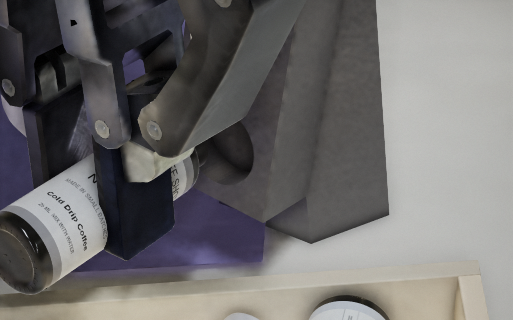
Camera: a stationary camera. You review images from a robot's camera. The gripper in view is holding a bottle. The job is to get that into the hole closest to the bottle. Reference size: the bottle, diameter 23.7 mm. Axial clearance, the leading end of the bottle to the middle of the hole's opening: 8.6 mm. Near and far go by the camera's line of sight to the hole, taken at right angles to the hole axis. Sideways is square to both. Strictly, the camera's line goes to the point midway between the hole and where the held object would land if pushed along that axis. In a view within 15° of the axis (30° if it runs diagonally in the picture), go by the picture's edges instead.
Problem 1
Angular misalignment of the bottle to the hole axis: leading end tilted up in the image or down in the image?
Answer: Up
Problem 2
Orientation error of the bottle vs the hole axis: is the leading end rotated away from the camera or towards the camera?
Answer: Towards
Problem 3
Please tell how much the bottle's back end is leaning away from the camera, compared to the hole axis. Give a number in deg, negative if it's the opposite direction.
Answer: 7
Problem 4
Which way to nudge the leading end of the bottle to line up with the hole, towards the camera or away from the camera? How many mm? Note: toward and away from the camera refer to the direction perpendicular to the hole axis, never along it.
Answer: Towards, 3 mm
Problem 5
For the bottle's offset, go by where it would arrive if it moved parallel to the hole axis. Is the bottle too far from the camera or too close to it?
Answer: Too far from the camera, by 3 mm.
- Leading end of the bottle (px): (187,142)
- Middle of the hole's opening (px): (219,146)
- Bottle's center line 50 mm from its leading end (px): (65,222)
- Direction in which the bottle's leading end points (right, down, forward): [0.62, -0.44, 0.65]
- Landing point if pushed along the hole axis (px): (205,133)
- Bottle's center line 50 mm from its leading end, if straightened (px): (70,202)
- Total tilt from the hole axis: 8°
